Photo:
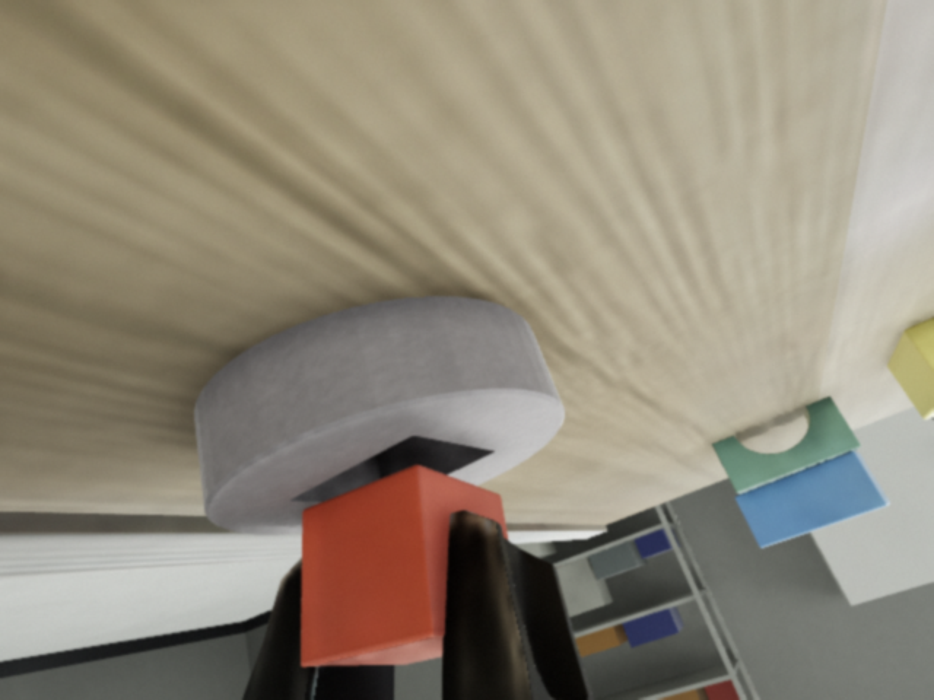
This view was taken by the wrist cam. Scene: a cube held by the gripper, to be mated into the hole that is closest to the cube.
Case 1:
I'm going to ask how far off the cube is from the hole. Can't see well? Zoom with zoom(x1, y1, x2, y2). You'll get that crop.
zoom(230, 310, 620, 700)
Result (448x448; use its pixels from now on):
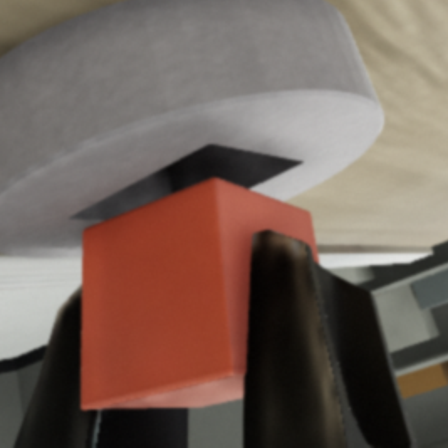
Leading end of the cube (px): (200, 219)
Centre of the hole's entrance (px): (192, 188)
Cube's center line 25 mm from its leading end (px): (213, 373)
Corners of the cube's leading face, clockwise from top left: (80, 228), (214, 174), (312, 210), (190, 252)
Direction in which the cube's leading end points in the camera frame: [-0.13, -0.84, 0.52]
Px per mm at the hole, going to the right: 5.7
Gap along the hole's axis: 5.2 mm
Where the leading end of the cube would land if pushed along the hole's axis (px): (193, 191)
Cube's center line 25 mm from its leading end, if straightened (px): (239, 368)

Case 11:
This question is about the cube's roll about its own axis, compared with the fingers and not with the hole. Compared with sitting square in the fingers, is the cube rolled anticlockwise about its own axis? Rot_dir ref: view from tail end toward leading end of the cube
Yes

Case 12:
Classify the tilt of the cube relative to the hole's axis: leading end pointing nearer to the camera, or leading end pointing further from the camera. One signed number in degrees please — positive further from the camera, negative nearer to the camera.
+5.2

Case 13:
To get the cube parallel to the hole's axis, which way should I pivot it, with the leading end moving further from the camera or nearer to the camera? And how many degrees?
Nearer, 5.2°

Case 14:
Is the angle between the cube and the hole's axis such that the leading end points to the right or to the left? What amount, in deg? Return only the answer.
Right, 9.5°
